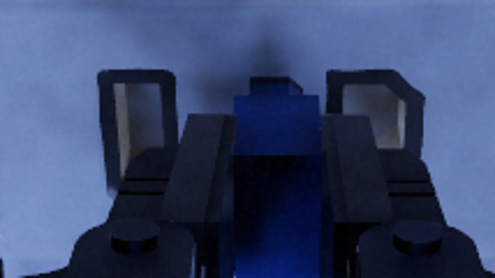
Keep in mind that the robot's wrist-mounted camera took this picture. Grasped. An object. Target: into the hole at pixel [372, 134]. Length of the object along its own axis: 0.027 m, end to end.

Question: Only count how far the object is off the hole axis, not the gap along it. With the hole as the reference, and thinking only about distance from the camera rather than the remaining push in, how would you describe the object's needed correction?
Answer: Further from the camera
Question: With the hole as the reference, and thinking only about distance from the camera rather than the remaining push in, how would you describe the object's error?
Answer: Closer to the camera than the target
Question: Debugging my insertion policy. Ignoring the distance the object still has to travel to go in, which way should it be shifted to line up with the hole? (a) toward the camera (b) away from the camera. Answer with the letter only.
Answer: b
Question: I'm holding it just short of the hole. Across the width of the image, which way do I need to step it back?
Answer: To the right.
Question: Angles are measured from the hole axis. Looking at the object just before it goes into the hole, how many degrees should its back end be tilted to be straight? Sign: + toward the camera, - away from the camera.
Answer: -5°
